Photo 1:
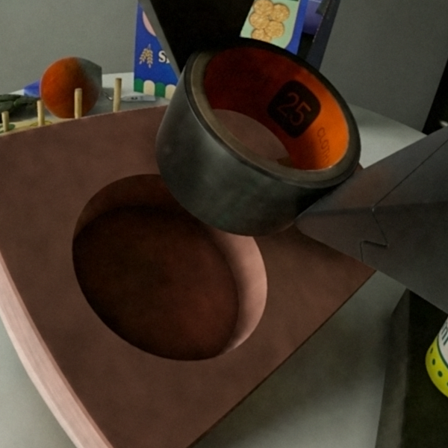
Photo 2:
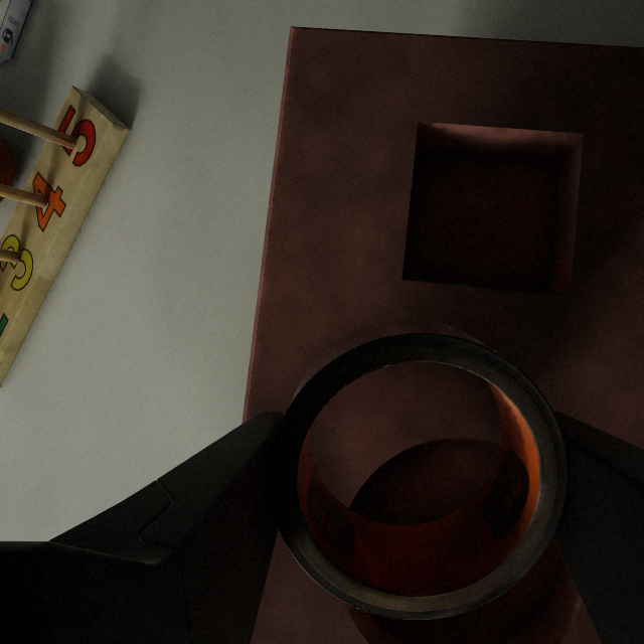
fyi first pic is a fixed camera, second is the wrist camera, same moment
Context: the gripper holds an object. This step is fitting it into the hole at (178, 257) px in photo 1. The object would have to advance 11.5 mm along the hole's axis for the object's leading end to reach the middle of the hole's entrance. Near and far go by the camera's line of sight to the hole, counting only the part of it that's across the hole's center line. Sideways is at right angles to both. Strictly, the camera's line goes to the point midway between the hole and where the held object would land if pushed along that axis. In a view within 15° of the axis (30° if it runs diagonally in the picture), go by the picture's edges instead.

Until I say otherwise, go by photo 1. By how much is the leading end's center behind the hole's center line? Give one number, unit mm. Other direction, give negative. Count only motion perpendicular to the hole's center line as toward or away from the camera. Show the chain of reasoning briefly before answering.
Photo 1: leading end at (237, 161), hole at (178, 257)
Photo 2: leading end at (404, 434), hole at (460, 560)
Let g be the gap along the axis, d the offset away from photo 1's camera, and s the offset to the right in photo 1
s ≈ -3.7 mm
In photo 1 it looks 30.6 mm out along the axis: 0.59 g + 0.81 d + 0.03 s = 30.6
In photo 2 it looks -24.7 mm out along the axis: 0.31 g - 0.94 d + 0.15 s = -24.7
Solving: g = 11.6 mm, d = 29.5 mm
=> 29.5
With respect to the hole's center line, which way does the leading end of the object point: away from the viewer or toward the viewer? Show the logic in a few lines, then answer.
Leading end at (237, 161)
20 mm back along its center line: (271, 117)
If it were straight, that would be at (279, 112)
The difference has a component of 7.1 px toward the viewer
At about 1.9 px/mm, that's 7.1 / 1.9 = 3.7 mm
Its tail end leans asin(3.7 / 20) = 11° that way, so its leading end points away from the viewer
=> Away
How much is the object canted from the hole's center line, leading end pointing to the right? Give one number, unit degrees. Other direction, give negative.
1
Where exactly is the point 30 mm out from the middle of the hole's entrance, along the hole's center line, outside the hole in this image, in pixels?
(239, 184)
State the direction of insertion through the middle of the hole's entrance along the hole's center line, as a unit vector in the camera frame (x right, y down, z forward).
[-0.57, 0.44, 0.69]
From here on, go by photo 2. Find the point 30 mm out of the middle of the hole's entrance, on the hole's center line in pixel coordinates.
(488, 618)
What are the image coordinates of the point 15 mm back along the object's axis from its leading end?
(412, 459)
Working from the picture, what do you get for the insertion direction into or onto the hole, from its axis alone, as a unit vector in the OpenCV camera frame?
[0.08, 0.09, 0.99]
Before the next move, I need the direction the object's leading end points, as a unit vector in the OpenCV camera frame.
[0.05, -0.10, 0.99]
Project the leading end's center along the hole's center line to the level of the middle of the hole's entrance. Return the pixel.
(401, 429)
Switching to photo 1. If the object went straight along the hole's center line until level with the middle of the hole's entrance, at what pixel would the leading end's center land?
(217, 185)
